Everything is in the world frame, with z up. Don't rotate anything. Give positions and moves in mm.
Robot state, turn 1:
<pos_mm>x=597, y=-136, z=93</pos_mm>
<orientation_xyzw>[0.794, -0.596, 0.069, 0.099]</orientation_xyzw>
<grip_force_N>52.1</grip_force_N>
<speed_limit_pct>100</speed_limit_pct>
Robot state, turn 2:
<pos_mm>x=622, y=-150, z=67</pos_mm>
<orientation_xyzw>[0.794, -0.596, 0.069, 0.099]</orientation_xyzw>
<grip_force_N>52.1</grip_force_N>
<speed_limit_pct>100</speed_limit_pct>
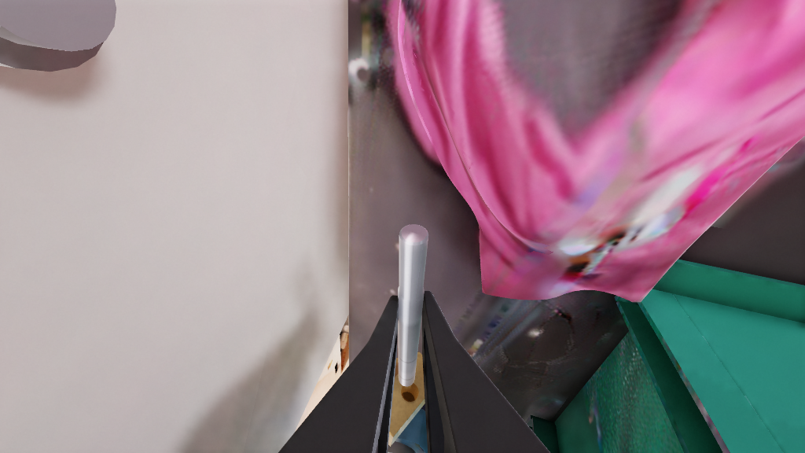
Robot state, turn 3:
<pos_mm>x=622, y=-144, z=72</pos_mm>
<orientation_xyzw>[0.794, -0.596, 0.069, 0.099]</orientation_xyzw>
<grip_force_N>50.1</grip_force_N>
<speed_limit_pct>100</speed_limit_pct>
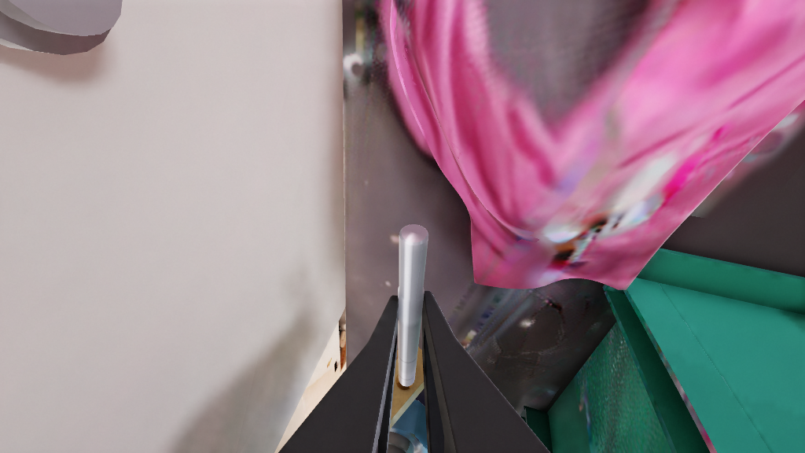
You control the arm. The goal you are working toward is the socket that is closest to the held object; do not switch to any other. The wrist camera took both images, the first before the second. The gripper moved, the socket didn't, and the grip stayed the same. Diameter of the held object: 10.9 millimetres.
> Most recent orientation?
[0.794, -0.596, 0.069, 0.099]
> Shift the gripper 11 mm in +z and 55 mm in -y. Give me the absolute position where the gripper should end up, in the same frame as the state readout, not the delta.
x=622, y=-199, z=83
